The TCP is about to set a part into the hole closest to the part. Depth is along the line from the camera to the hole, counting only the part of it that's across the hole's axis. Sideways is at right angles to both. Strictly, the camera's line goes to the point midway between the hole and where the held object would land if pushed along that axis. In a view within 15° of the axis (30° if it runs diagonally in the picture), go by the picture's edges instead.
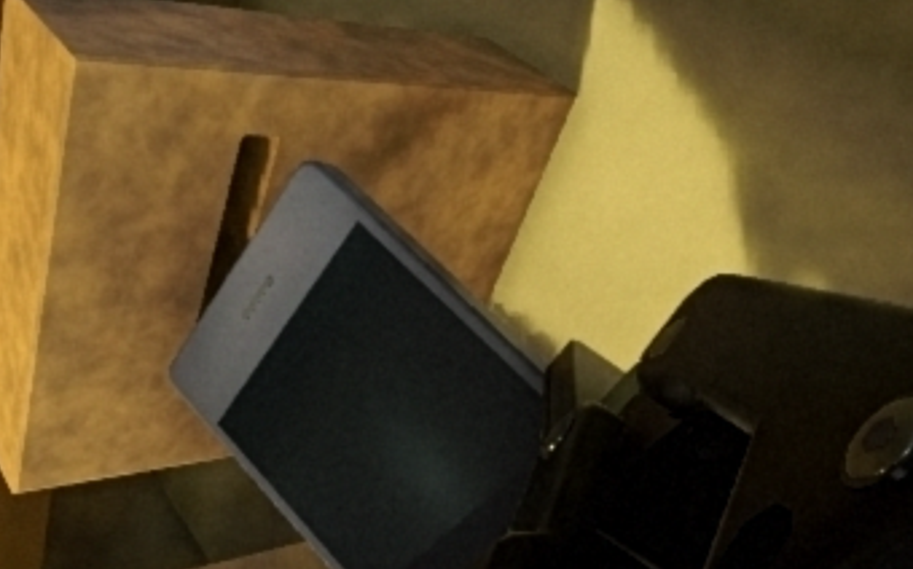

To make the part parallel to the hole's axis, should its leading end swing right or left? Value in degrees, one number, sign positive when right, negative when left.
2.6
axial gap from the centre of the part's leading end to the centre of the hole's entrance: 14 mm
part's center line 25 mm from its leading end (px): (327, 358)
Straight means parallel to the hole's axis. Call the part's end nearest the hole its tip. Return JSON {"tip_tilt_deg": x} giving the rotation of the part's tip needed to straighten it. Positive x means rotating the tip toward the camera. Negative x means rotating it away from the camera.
{"tip_tilt_deg": -17.7}
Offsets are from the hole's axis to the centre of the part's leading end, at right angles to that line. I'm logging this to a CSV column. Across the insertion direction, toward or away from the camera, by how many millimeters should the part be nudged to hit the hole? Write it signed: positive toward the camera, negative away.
-9
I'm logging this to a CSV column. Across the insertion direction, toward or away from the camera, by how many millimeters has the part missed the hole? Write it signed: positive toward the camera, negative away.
9
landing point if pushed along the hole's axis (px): (208, 231)
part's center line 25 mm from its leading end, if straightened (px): (308, 345)
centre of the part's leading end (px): (241, 268)
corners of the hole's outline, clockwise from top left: (241, 134), (280, 136), (221, 361), (186, 365)
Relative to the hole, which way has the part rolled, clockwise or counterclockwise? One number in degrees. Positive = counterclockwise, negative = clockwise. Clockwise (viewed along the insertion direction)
-17.0
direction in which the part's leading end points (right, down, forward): [-0.64, -0.68, 0.35]
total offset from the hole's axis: 9 mm
